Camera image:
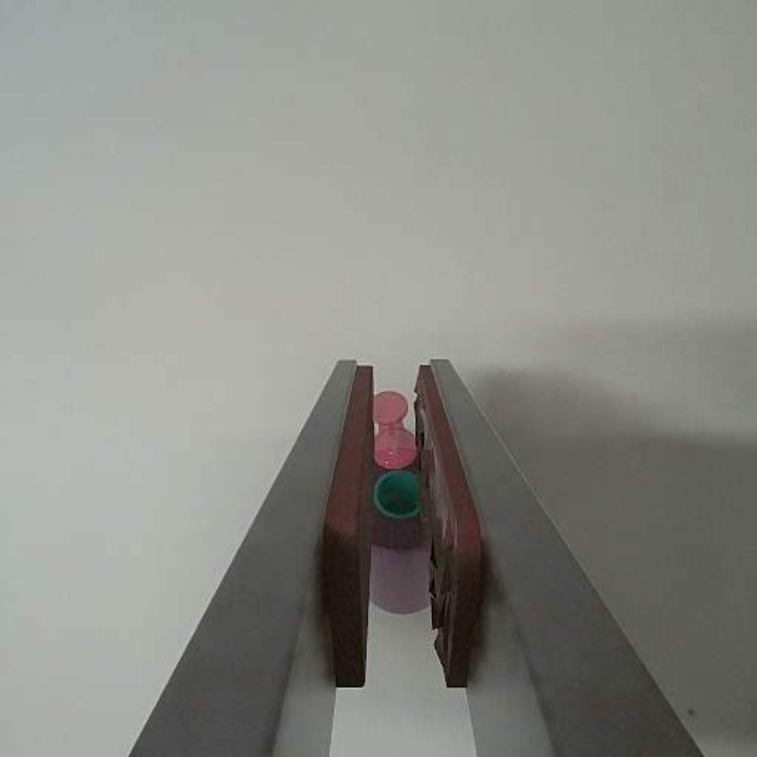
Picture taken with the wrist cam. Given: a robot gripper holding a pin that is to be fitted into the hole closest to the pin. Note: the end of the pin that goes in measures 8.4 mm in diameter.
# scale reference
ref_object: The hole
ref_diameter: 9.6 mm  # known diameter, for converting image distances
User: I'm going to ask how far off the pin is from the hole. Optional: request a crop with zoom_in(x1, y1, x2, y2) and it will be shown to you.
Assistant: zoom_in(330, 380, 500, 550)
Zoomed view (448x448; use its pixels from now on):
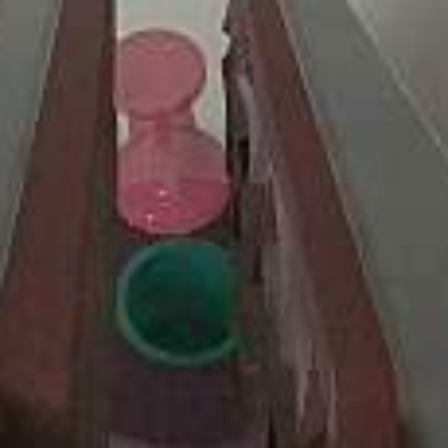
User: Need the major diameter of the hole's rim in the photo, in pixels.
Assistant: 121 px
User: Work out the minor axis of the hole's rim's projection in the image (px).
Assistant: 106 px
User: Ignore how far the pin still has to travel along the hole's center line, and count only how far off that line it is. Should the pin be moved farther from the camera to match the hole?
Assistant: No
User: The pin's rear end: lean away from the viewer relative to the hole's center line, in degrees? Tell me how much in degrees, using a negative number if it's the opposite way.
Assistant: -1
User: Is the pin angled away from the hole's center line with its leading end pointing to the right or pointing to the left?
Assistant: right
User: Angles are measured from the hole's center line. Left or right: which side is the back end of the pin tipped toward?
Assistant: Left
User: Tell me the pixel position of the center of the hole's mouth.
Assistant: (184, 298)
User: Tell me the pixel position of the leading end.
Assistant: (184, 262)
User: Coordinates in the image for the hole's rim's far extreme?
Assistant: (183, 246)
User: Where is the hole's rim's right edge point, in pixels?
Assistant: (245, 297)
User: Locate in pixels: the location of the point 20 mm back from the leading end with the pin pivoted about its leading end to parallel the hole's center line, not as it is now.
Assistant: (181, 95)
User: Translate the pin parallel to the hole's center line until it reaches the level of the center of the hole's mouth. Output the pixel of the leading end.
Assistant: (185, 270)
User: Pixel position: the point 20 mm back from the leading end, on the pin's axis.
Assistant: (158, 100)
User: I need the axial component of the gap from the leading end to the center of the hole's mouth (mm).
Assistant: 1.2 mm
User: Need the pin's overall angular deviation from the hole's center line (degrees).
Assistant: 5 deg
